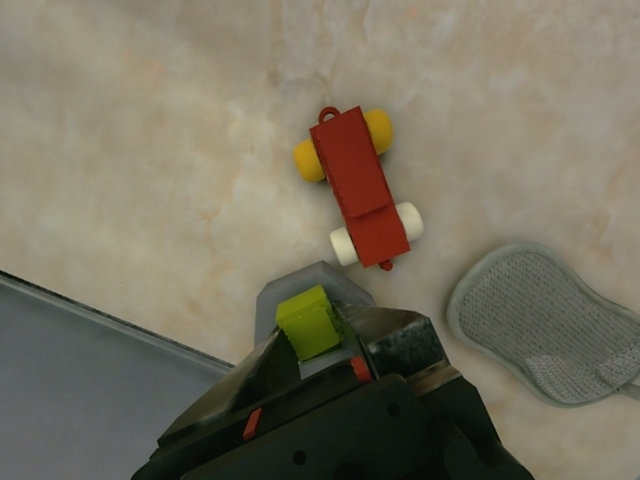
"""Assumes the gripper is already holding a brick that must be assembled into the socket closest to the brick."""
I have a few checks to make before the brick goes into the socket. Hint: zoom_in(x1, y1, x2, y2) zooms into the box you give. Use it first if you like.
zoom_in(200, 200, 410, 410)
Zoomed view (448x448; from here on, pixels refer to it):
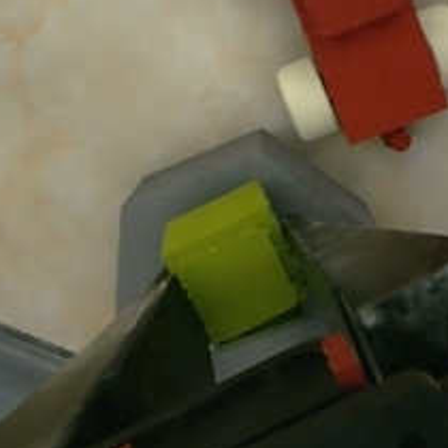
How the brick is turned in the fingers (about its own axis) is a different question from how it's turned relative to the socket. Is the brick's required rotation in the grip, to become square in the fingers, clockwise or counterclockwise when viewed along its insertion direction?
Clockwise
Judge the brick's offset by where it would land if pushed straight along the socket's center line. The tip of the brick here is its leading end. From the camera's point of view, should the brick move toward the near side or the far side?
Toward the far side.
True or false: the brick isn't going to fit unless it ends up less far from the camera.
False
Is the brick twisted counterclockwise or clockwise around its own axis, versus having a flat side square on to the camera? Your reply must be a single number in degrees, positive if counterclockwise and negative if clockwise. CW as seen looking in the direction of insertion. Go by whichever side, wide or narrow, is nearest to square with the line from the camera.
17.2
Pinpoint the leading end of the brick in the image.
(232, 242)
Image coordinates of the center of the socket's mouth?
(243, 292)
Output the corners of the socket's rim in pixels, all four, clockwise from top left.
(181, 269), (267, 235), (305, 315), (220, 346)
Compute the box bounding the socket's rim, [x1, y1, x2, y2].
[181, 235, 305, 346]
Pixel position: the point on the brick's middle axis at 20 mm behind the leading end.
(238, 279)
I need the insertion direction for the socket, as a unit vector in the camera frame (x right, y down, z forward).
[0.04, -0.18, 0.98]
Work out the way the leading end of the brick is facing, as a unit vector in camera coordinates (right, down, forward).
[-0.13, -0.16, 0.98]
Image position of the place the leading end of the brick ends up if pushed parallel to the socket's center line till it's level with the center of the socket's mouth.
(234, 233)
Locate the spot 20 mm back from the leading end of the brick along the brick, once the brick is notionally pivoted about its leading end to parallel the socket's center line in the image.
(226, 280)
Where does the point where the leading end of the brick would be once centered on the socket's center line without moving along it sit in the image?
(242, 303)
